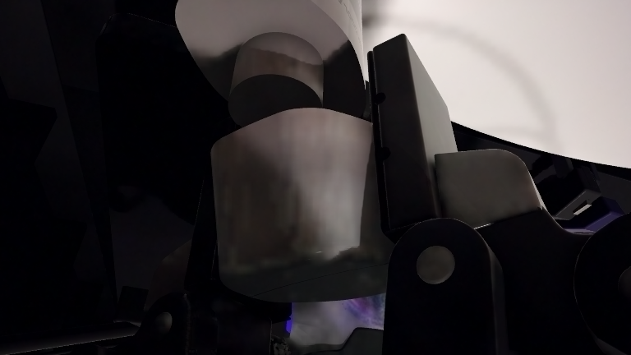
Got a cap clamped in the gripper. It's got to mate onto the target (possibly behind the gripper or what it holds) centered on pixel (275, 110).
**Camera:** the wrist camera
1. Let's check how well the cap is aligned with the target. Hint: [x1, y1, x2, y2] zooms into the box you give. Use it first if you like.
[90, 0, 410, 320]
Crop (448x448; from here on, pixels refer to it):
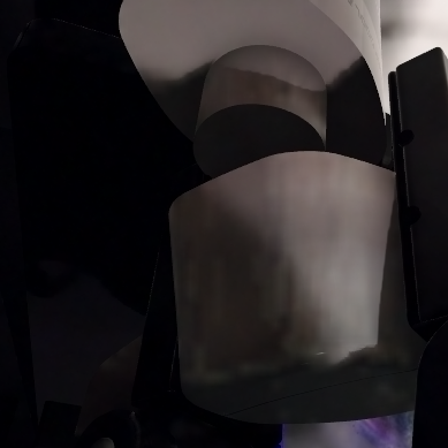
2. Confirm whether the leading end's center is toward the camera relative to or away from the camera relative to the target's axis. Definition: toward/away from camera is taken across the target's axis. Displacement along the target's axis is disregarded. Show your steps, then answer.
Leading end at (328, 235), target at (259, 154)
Gap along the axis ≈ 10.8 mm
Pushed straight on, it lands at (329, 173)
Its miss has a component of 15.3 px away from the camera
Scale that way ≈ 4.92 px/mm
Offset = 15.3 / 4.92 = 3.1 mm
=> Away
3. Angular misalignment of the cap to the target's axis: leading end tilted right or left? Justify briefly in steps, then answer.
Leading end at (328, 235)
20 mm back along its center line: (353, 388)
If it were straight, that would be at (327, 379)
The difference has a component of 29.5 px right
At about 8.6 px/mm, that's 29.5 / 8.6 = 3.4 mm
Its tail end leans asin(3.4 / 20) = 10° that way, so its leading end points left
=> Left
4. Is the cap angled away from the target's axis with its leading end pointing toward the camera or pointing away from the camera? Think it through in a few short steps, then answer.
If it were straight, the cap would be seen about 54° from end-on
It's seen about 67° from end-on
Its tail end leans 67 - 54 = 13° away from the camera, so its leading end points toward the camera
=> Toward
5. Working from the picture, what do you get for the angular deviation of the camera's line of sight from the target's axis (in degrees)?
47 deg
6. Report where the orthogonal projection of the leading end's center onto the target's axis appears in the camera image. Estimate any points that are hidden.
(253, 217)
